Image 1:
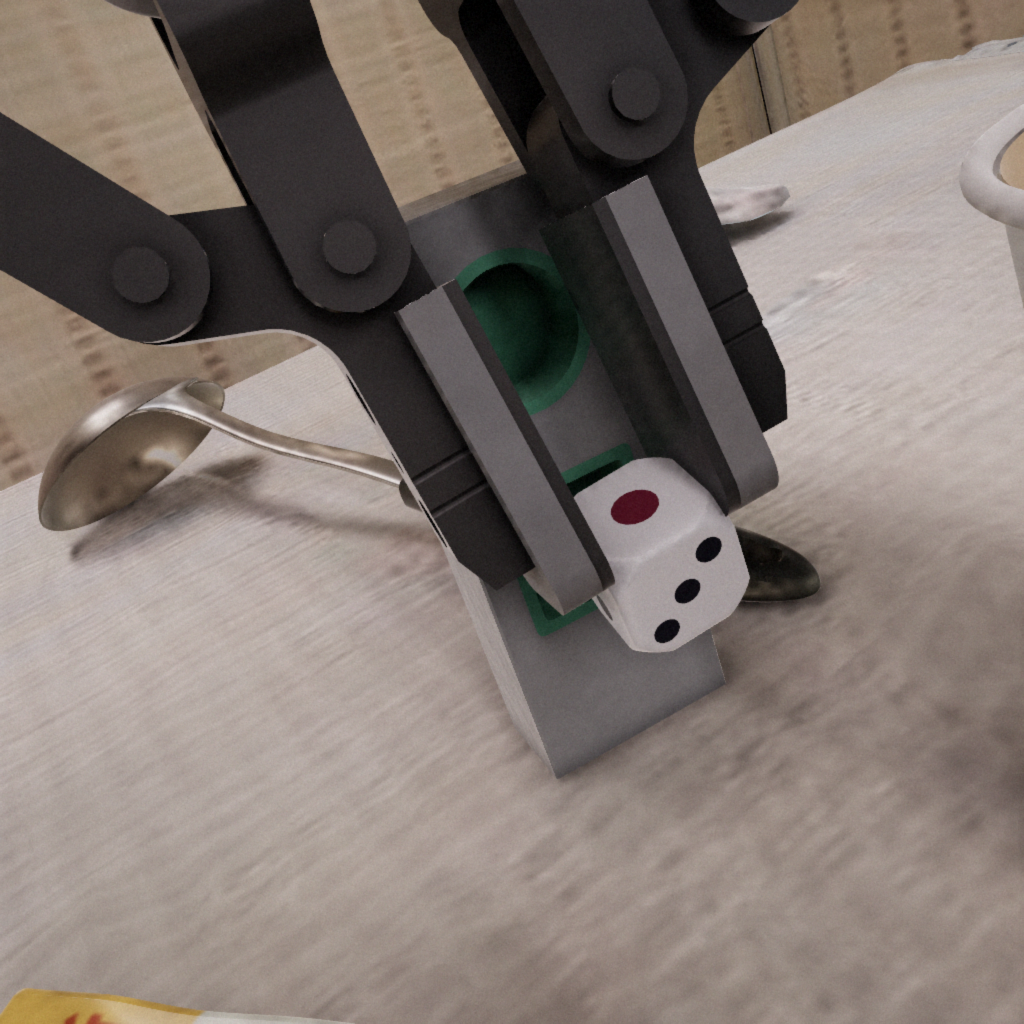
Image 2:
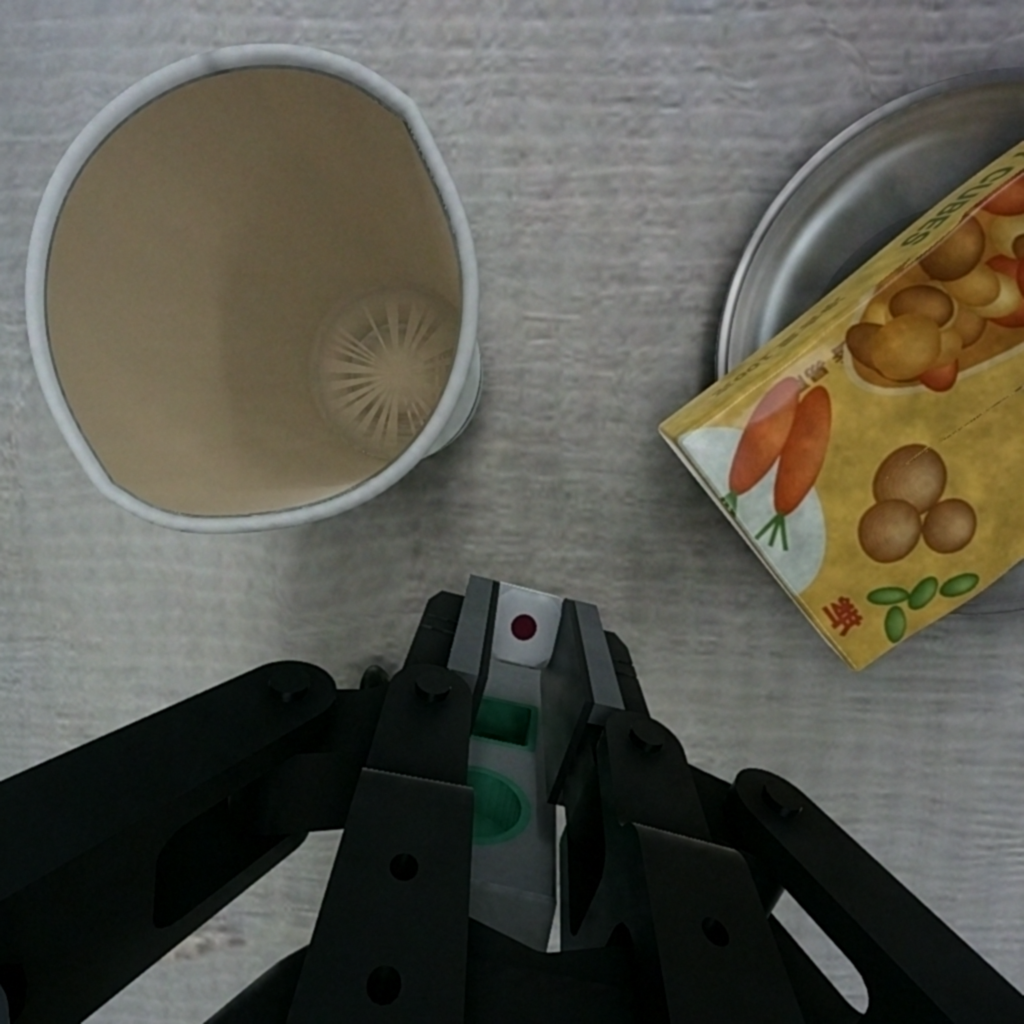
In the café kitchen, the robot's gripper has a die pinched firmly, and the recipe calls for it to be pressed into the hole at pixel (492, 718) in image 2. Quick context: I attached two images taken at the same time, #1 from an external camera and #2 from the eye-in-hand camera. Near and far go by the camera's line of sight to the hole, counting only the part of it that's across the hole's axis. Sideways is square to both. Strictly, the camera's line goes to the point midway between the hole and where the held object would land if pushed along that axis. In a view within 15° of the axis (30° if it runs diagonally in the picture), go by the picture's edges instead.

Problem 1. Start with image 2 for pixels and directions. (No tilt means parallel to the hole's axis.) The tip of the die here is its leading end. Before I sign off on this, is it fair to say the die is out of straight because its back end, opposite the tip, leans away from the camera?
Yes
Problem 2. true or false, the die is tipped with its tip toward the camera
true
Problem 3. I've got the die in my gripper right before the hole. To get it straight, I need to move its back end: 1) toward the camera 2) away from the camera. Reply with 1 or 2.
1
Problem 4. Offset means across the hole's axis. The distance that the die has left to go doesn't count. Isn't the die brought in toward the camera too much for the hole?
Yes
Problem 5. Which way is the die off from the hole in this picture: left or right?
right
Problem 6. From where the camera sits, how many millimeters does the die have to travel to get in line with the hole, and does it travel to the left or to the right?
1.6 mm, to the left
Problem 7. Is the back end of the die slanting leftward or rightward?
It slants rightward.
